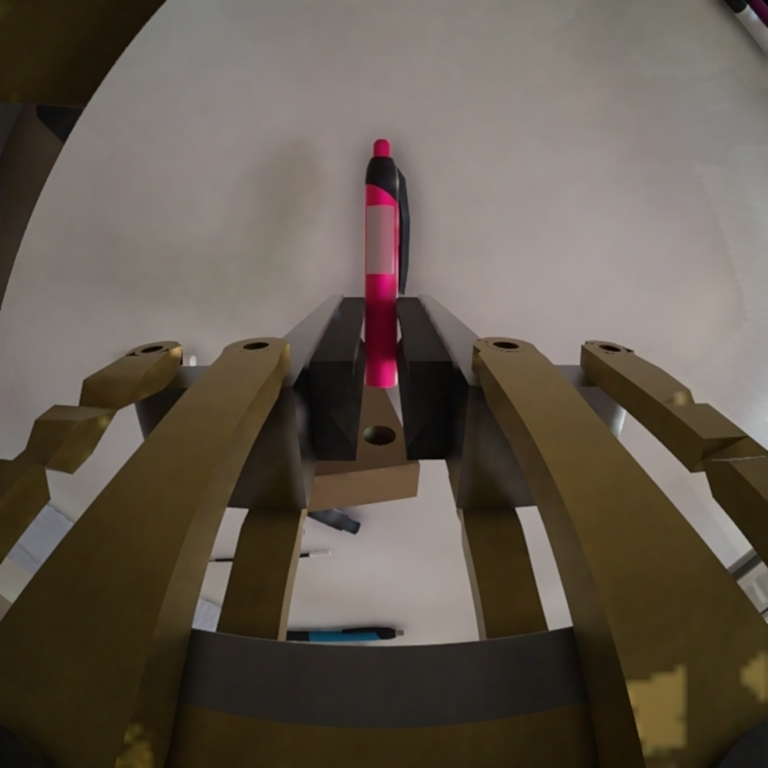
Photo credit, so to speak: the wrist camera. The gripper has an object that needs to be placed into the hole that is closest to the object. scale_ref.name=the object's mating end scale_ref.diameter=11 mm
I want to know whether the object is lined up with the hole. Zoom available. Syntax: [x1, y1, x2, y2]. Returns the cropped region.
[270, 230, 530, 490]
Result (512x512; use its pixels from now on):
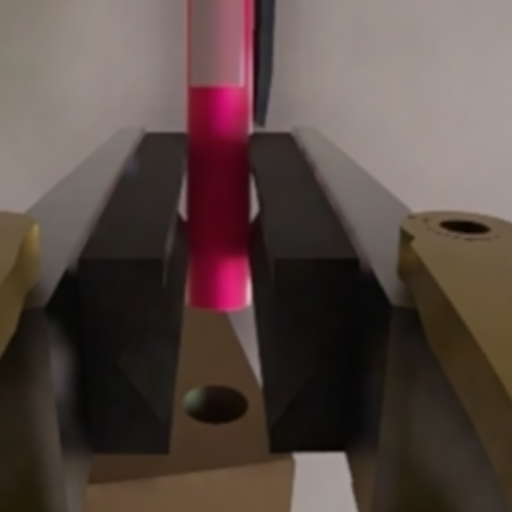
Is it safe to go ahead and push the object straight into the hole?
Not yet. Swing the object's rear end 15 degrees towards the camera, pivoting on its leading end. Then guide it straight in.
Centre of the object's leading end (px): x=218, y=302
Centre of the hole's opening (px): x=215, y=404
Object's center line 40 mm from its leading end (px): x=219, y=69
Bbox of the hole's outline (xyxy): [182, 385, 248, 424]
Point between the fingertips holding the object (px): x=218, y=191
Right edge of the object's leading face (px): x=250, y=302
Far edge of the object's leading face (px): x=218, y=294
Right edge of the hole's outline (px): x=248, y=404
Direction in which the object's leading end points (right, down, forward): [0.00, 0.97, 0.25]
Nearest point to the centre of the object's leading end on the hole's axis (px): x=217, y=301
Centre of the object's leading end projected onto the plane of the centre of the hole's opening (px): x=216, y=405
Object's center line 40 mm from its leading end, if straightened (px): x=223, y=74
